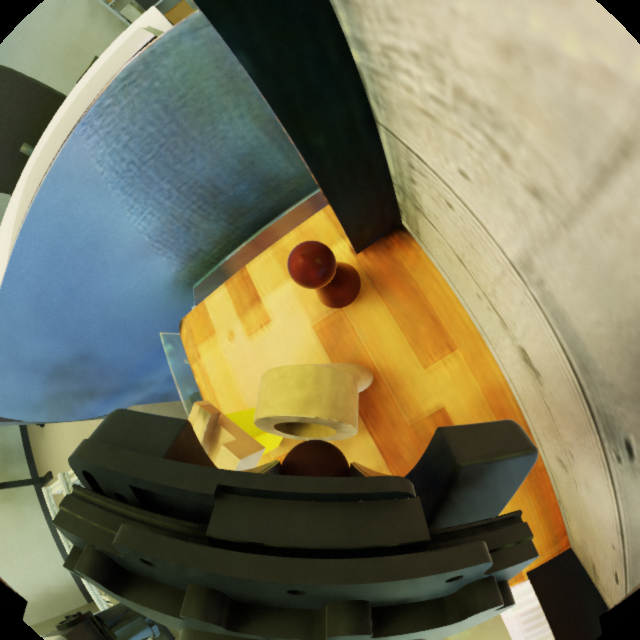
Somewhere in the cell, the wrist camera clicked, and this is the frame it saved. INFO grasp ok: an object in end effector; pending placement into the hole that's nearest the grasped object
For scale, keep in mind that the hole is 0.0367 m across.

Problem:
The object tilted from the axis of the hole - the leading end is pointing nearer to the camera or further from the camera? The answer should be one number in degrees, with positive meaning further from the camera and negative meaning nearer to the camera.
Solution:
0

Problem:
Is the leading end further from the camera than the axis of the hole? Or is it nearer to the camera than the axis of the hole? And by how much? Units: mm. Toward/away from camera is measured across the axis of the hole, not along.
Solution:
Hard to tell from this view: somewhere between 7.0 mm nearer and 5.0 mm further. I'd look again from closer, or from another side.
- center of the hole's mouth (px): (305, 430)
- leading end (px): (318, 440)
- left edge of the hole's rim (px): (273, 427)
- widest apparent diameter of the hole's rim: 63 px
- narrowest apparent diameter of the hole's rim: 14 px
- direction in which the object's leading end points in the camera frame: [0.08, -0.82, 0.57]
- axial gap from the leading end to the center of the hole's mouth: 5.9 mm
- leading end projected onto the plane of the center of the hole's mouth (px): (319, 430)
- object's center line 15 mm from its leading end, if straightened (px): (316, 466)
